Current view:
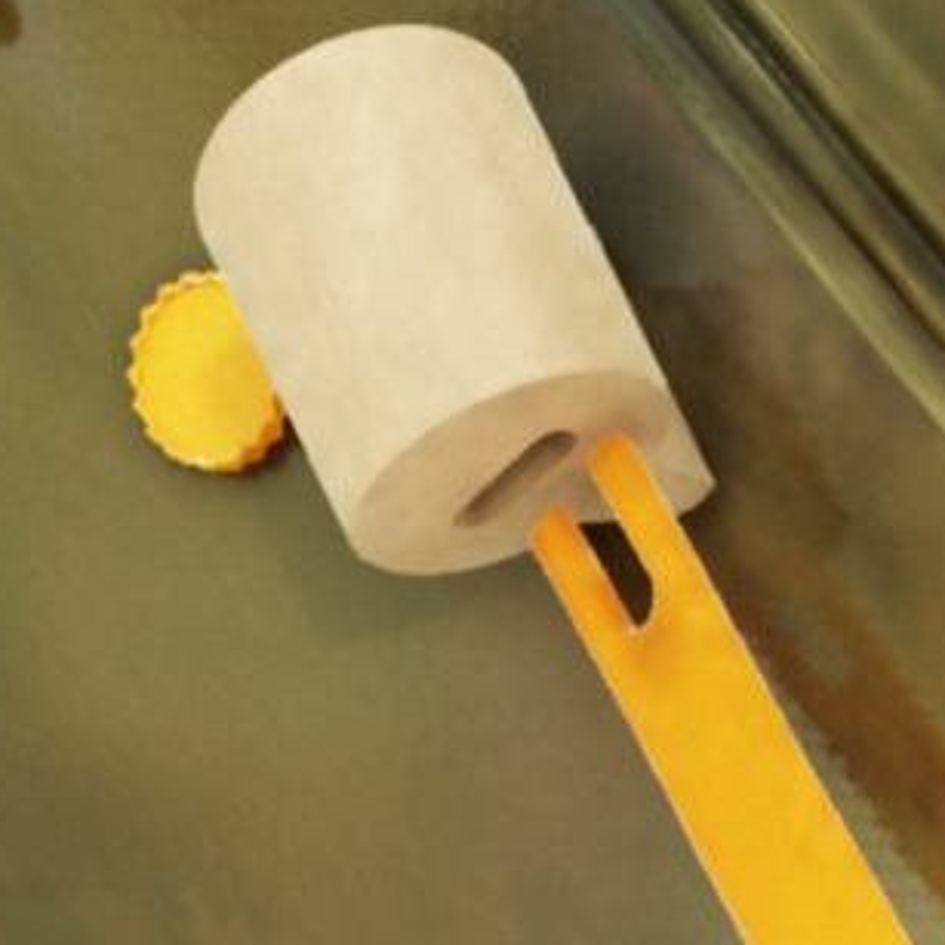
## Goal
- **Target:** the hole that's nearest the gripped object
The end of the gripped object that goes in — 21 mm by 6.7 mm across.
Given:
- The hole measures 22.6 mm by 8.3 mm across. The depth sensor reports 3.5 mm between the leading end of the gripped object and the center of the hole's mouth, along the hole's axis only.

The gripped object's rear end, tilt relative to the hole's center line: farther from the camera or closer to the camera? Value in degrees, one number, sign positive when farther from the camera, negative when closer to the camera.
-15
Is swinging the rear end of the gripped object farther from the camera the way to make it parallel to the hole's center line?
yes
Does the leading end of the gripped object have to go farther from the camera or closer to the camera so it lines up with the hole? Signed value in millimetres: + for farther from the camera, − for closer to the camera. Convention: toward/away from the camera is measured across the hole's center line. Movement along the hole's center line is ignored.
-1.8
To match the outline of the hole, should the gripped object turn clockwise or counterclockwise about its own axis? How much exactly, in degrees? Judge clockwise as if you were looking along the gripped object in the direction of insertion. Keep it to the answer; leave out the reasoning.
0°
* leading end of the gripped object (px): (576, 485)
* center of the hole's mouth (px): (515, 480)
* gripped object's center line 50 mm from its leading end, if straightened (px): (734, 814)
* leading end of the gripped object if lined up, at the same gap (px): (526, 504)
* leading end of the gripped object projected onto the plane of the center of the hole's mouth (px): (565, 462)
